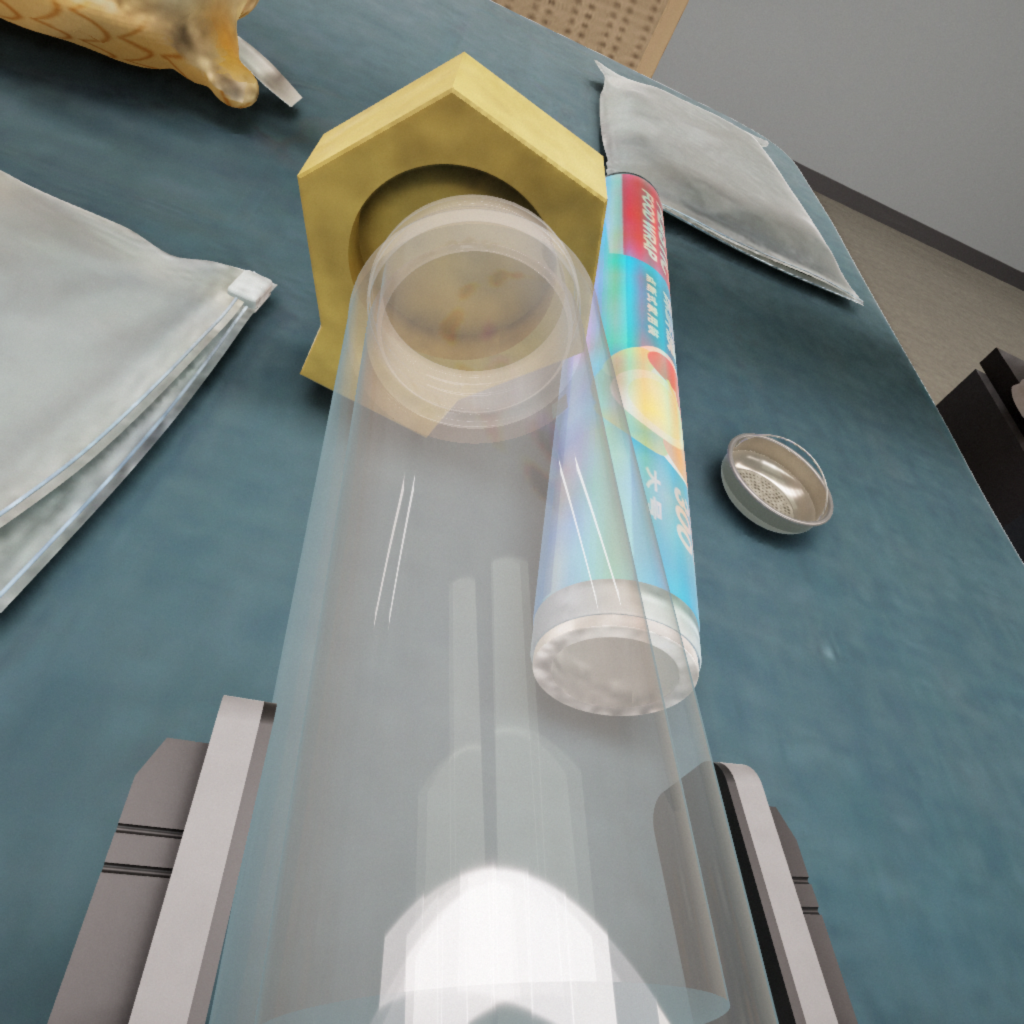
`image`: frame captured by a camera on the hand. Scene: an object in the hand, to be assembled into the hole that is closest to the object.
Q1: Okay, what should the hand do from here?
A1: Swing the object's tail end 6 deg left, pivoting on its leading end. Shift the object 7.3 mm left and 2.8 mm toward the camera. Then push it straight in.

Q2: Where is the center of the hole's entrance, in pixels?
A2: [452, 272]

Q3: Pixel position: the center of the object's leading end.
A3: [474, 294]

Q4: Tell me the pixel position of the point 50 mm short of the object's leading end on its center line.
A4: [477, 401]

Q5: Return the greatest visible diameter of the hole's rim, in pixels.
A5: 213 px

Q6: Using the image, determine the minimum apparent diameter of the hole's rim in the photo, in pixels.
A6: 190 px

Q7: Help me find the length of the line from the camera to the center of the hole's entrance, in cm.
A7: 21.8 cm

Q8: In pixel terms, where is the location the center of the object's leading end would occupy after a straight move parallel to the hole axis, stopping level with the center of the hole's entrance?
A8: [475, 286]
